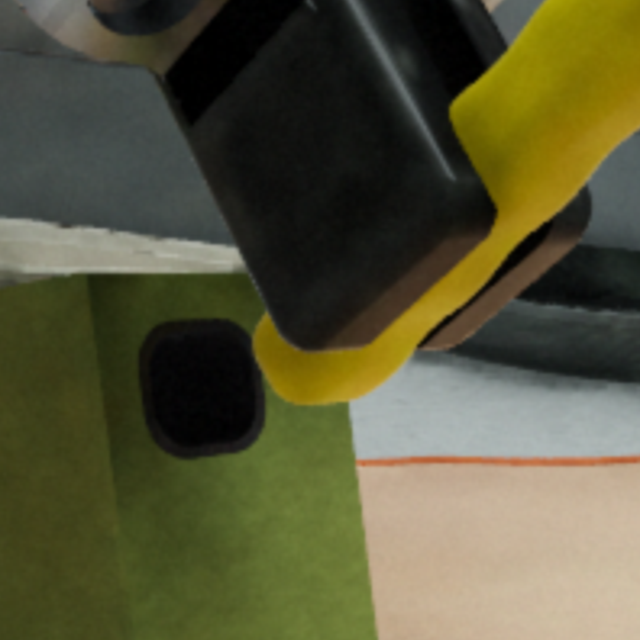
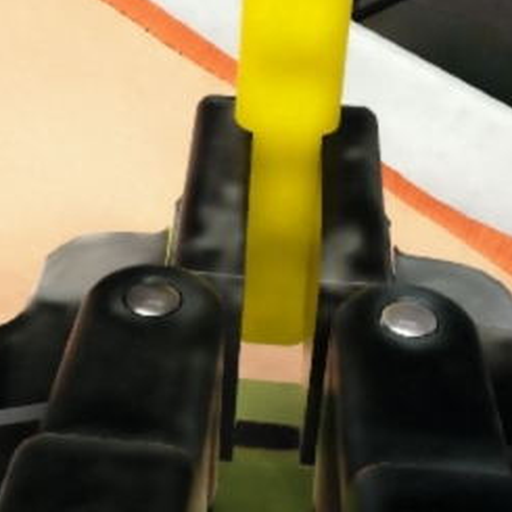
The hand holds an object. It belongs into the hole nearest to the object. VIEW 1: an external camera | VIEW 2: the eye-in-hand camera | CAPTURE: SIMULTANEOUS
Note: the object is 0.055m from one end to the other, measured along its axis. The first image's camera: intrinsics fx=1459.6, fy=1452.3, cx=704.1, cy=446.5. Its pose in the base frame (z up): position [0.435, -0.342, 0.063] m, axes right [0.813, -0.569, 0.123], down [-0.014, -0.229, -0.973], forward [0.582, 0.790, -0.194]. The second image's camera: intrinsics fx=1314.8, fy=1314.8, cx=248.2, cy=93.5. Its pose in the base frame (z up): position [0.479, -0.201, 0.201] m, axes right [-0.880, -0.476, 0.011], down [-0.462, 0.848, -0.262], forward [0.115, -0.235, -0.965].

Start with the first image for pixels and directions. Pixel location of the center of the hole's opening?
[204, 387]
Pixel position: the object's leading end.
[296, 377]
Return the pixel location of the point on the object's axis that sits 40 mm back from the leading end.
[578, 81]
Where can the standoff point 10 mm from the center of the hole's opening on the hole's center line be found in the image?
[277, 378]
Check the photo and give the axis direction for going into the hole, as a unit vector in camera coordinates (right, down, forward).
[-0.85, 0.06, 0.53]
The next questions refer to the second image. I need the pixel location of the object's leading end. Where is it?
[268, 331]
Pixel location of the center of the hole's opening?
[258, 435]
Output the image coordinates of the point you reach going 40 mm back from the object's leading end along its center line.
[293, 43]
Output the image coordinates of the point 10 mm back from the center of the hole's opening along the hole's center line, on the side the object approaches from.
[265, 353]
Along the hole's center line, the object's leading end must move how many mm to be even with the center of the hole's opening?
12.8 mm
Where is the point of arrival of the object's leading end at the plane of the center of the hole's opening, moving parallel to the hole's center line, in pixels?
[259, 435]
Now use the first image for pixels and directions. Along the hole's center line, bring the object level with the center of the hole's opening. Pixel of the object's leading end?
[203, 389]
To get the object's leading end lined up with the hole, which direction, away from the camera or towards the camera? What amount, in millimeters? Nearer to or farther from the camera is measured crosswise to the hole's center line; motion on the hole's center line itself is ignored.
away, 0.2 mm
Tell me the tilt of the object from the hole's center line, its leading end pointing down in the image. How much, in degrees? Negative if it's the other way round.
+30
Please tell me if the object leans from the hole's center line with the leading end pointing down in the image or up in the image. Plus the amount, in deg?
down, 30°
